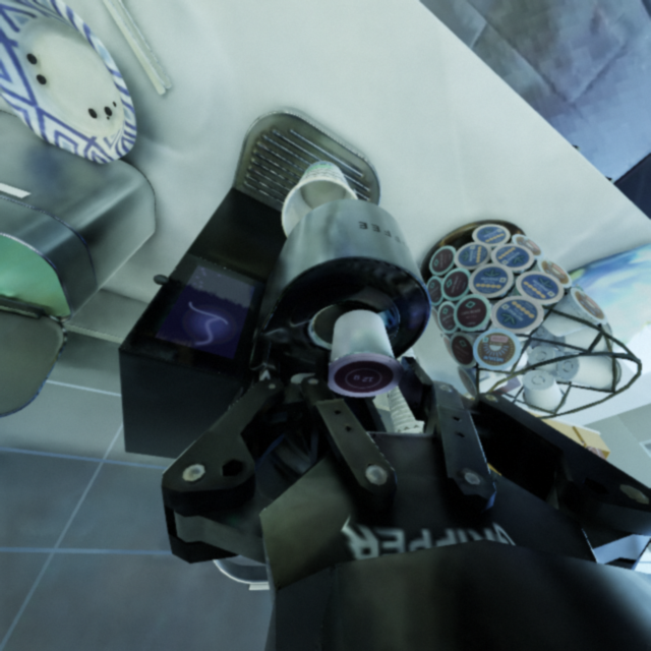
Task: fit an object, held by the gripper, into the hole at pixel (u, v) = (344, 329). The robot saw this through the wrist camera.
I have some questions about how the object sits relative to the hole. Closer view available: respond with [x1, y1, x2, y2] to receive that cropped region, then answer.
[290, 260, 460, 430]
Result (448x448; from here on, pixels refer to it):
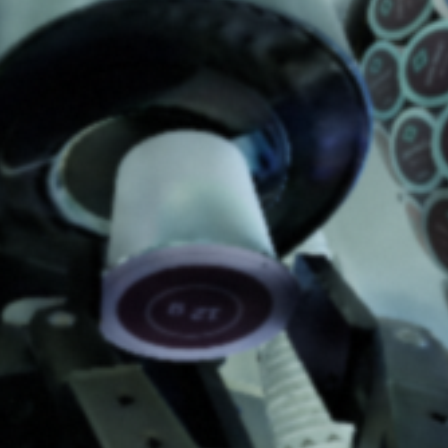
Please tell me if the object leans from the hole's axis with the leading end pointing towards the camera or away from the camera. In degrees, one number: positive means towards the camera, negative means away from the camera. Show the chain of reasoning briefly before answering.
If it were straight, the object would be seen about 47° from end-on
It's seen about 47° from end-on
Its tail end leans 47 - 47 = 0°
So: 0
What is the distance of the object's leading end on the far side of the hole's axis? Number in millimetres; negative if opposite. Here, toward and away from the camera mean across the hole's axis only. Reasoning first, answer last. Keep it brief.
Leading end at (181,176), hole at (143,182)
Gap along the axis ≈ 4.2 mm
Pushed straight in, it lands at (180,165)
Its miss has a component of 13.7 px towards the camera
Scale that way ≈ 2.33 px/mm
Offset = 13.7 / 2.33 = 5.9 mm
So: -5.9
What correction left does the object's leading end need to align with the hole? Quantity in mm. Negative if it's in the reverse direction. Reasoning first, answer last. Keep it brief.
Leading end at (181,176), hole at (143,182)
Gap along the axis ≈ 4.2 mm
Pushed straight in, it lands at (180,165)
Its miss has a component of 37.8 px right
Scale that way ≈ 3.43 px/mm
Offset = 37.8 / 3.43 = 11.0 mm
So: +11.0
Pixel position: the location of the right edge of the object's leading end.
(247,170)
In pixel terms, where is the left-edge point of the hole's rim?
(53,190)
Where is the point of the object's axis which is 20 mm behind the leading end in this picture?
(186,231)
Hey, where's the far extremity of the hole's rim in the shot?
(150,238)
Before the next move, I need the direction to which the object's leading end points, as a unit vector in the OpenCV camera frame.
[0.02, -0.72, 0.69]
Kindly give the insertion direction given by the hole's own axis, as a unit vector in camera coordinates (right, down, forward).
[0.00, -0.73, 0.69]
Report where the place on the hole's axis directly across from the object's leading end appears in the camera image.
(144,193)
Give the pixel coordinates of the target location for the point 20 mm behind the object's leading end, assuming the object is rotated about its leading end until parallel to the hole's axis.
(188,231)
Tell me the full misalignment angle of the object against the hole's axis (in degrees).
1
